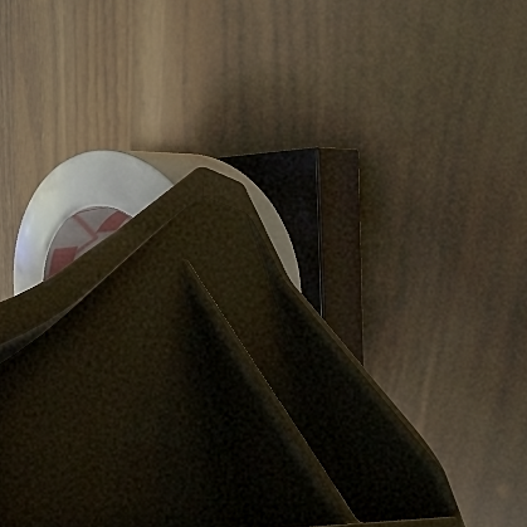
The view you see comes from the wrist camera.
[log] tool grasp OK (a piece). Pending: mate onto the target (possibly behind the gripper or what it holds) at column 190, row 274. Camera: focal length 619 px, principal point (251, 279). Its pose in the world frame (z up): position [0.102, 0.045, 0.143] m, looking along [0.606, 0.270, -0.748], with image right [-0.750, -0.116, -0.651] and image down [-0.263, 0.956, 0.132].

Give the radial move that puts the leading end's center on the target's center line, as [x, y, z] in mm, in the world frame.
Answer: [16.1, 3.1, 0.0]
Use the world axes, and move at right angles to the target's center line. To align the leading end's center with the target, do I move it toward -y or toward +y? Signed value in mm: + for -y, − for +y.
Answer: -3
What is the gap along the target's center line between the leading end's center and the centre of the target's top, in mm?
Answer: 16 mm
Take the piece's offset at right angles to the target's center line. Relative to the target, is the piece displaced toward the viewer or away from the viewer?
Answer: Toward the viewer
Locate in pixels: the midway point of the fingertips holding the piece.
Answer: (124, 266)
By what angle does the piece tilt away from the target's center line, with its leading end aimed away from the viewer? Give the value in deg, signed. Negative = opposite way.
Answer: +6
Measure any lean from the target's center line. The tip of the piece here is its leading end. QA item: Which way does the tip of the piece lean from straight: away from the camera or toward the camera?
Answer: The tip leans 6° away from the camera.
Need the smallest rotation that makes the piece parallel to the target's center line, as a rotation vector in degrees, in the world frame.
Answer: [-2, 5, 0]
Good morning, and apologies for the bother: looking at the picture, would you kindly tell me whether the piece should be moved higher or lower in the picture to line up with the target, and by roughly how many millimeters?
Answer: Higher, by 3 mm
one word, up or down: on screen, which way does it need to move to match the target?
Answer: up
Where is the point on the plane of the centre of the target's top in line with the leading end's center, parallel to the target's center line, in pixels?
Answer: (232, 278)
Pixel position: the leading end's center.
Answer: (188, 287)
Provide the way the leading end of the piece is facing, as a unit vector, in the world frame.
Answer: [0.09, 0.03, -1.00]
